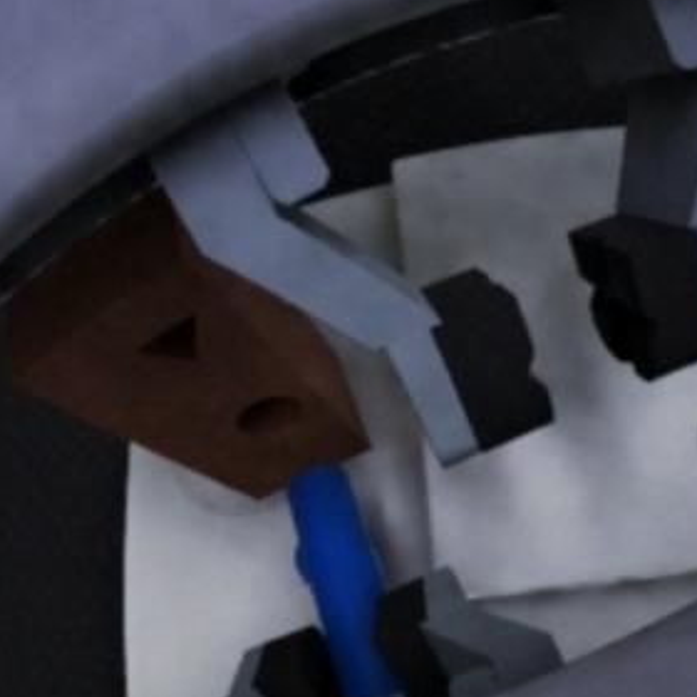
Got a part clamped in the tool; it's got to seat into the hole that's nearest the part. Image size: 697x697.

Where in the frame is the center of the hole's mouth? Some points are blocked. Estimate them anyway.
[270, 415]
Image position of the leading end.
[317, 482]
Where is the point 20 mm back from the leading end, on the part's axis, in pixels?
[341, 562]
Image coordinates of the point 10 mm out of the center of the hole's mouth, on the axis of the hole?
[281, 452]
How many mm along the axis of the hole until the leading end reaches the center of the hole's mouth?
19.7 mm
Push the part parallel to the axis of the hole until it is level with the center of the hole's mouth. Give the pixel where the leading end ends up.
[293, 408]
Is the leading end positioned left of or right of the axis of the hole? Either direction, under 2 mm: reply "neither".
right
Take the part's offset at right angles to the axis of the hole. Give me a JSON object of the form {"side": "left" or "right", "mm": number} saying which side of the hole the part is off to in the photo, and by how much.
{"side": "right", "mm": 5.7}
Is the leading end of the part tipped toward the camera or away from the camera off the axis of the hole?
away
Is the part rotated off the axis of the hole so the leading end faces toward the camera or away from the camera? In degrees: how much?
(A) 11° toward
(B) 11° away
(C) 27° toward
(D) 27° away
B
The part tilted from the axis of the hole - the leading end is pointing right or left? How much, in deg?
1° right
